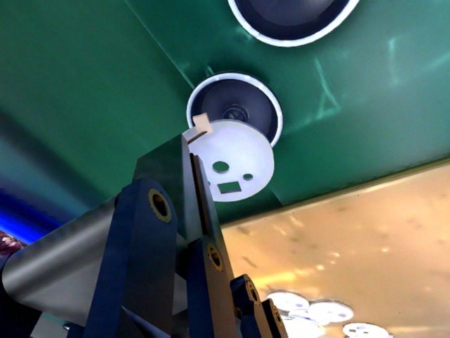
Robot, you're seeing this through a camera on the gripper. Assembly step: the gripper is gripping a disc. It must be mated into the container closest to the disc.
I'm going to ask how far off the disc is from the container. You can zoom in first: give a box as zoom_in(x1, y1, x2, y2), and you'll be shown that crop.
zoom_in(130, 0, 350, 220)
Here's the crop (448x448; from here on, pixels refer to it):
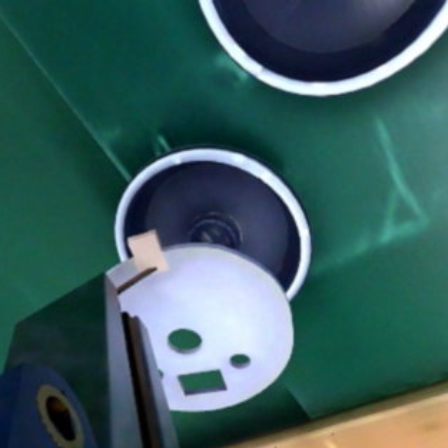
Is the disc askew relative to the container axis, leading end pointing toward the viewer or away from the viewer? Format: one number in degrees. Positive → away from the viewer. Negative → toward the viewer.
-1
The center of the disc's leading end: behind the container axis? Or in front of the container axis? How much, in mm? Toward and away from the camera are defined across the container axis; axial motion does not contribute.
6.5 mm in front
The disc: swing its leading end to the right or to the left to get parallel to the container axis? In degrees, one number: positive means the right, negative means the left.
9
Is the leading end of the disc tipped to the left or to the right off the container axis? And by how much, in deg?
9 degrees left
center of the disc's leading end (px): (181,332)
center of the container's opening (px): (209,249)
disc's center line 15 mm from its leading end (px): (175,376)
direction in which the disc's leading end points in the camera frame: [0.08, -0.70, 0.71]
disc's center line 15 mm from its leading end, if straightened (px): (165,372)
